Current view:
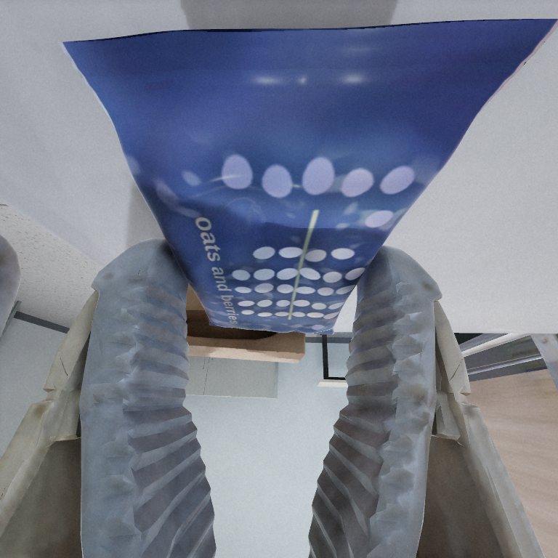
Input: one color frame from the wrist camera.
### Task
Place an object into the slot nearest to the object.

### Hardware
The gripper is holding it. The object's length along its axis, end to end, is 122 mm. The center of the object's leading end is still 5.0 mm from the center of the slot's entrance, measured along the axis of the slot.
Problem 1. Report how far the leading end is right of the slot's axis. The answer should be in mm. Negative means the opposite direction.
25.1
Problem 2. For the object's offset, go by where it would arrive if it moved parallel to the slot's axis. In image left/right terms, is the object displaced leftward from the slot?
No
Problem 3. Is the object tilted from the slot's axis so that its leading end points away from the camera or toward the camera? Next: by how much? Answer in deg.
Toward, 4°
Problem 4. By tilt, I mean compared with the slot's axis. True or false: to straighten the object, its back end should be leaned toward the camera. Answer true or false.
true
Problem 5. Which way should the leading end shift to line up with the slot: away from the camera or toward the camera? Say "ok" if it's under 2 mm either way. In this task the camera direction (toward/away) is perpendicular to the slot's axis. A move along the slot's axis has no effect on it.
Away
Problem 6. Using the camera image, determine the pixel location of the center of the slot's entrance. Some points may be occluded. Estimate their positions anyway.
(222, 324)
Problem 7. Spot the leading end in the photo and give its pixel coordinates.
(271, 330)
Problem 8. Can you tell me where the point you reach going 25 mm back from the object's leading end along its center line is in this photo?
(272, 311)
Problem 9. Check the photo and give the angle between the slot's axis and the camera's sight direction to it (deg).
19°
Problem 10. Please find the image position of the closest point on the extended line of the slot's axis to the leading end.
(221, 322)
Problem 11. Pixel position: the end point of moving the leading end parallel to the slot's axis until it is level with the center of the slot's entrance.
(271, 332)
